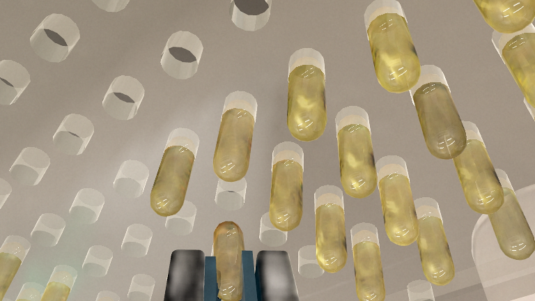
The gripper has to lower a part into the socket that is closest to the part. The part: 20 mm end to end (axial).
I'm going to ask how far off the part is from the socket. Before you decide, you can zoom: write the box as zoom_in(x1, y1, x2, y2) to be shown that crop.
zoom_in(140, 141, 300, 301)
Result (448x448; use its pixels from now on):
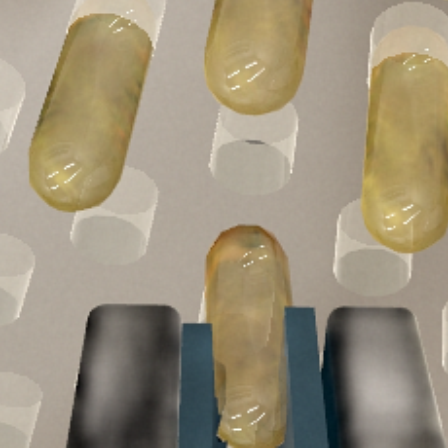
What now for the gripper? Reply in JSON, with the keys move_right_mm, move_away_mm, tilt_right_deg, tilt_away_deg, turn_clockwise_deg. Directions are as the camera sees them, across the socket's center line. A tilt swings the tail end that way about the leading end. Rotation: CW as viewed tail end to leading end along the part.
{"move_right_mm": -0.4, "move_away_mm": -2.0, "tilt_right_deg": -8, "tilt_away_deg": 12, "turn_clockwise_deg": 0}
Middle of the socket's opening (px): (250, 168)
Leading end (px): (244, 238)
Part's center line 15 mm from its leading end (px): (254, 388)
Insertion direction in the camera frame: [0.06, -0.66, 0.75]
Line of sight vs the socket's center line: 48°
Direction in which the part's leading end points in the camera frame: [-0.11, -0.52, 0.85]
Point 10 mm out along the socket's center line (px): (234, 271)
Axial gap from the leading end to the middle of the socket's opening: 0.0052 m
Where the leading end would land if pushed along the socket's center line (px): (252, 186)
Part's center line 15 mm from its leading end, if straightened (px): (217, 414)
